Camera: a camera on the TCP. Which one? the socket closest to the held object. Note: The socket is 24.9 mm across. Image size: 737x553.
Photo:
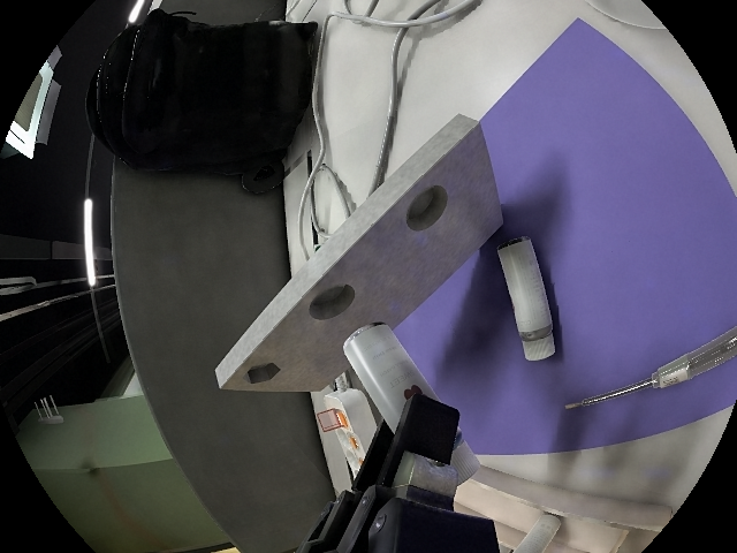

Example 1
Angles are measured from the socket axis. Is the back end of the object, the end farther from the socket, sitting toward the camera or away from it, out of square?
Away from it
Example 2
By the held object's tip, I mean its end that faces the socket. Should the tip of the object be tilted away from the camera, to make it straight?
Yes
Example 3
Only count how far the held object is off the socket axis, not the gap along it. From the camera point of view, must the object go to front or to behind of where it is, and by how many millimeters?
To front, 4.9 mm
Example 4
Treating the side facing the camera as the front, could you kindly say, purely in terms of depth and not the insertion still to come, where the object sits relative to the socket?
Behind it
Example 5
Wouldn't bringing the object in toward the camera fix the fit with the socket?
Yes
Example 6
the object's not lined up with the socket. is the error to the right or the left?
to the right
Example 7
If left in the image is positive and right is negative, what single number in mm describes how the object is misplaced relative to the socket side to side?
-4.6 mm
